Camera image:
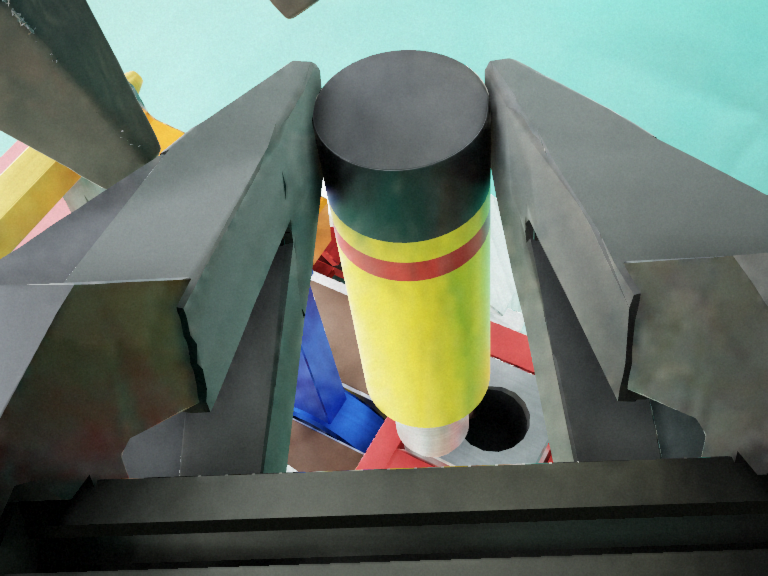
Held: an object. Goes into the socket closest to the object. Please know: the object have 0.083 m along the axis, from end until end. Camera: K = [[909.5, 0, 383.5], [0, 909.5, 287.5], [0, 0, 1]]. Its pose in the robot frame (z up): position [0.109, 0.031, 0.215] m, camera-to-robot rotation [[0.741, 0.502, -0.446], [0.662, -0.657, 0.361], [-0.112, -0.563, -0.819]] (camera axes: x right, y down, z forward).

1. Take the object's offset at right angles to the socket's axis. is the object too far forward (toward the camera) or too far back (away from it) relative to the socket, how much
too far forward, 4.9 mm
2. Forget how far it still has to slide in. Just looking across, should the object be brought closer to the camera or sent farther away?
farther away
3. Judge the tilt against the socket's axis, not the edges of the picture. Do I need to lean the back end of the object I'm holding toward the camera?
Yes.
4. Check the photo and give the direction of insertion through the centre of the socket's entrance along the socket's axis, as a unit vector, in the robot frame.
[0.00, 0.00, -1.00]
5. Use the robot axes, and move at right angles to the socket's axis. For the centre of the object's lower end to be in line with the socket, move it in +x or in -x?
+x
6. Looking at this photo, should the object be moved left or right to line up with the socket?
It should be moved right.
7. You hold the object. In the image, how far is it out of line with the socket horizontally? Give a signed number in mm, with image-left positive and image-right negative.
+12.0 mm
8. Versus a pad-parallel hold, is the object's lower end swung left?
no
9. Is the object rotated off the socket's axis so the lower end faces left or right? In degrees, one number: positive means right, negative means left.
-1.2
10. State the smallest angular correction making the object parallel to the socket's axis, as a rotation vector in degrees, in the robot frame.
[3, 1, 0]
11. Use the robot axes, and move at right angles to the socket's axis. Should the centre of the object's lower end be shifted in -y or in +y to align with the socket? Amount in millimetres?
11.9 mm +y
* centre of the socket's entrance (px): (493,418)
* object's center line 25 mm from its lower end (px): (426,361)
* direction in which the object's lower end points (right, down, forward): [0.09, 0.60, 0.79]
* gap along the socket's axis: 6.8 mm
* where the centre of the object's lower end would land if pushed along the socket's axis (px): (435,445)
